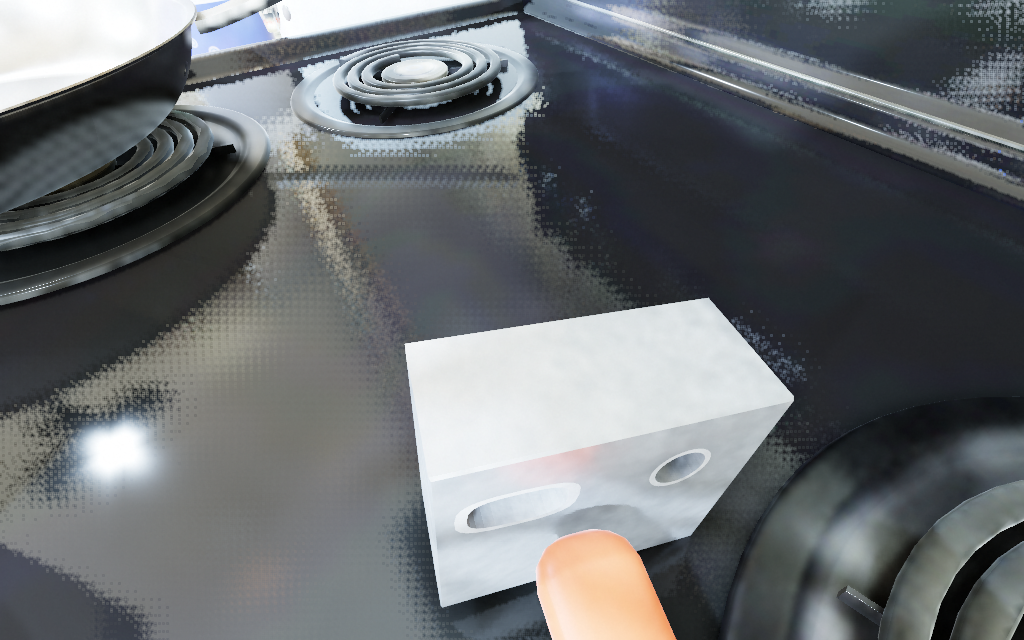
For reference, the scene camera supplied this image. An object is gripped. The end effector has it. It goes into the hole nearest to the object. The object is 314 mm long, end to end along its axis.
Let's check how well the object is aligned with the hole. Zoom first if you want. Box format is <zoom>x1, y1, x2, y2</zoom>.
<zoom>430, 310, 760, 640</zoom>
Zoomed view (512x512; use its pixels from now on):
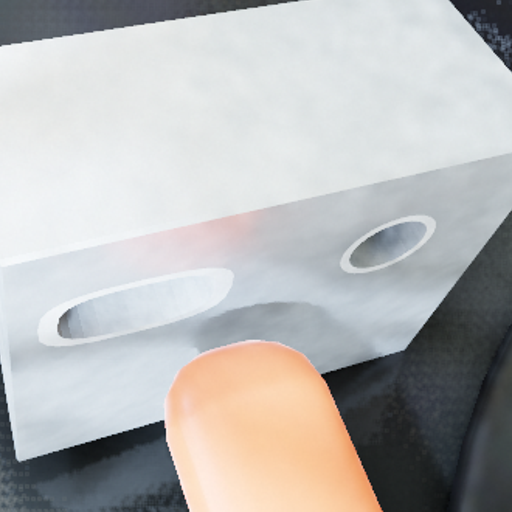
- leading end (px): (225, 353)
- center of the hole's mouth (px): (138, 307)
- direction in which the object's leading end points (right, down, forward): [-0.28, -0.66, 0.70]
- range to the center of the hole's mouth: 8.7 cm
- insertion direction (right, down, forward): [-0.28, -0.67, 0.69]
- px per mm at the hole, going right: 9.3
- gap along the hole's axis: 6.7 mm
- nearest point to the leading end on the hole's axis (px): (156, 369)
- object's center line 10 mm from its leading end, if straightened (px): (263, 455)
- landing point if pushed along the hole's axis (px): (203, 294)
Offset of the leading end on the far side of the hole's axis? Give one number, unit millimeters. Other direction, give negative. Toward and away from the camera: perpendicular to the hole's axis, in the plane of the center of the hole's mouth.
+2.8
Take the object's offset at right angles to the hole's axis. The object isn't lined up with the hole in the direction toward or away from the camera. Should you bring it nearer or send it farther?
Nearer
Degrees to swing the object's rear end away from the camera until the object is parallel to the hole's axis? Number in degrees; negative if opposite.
+1
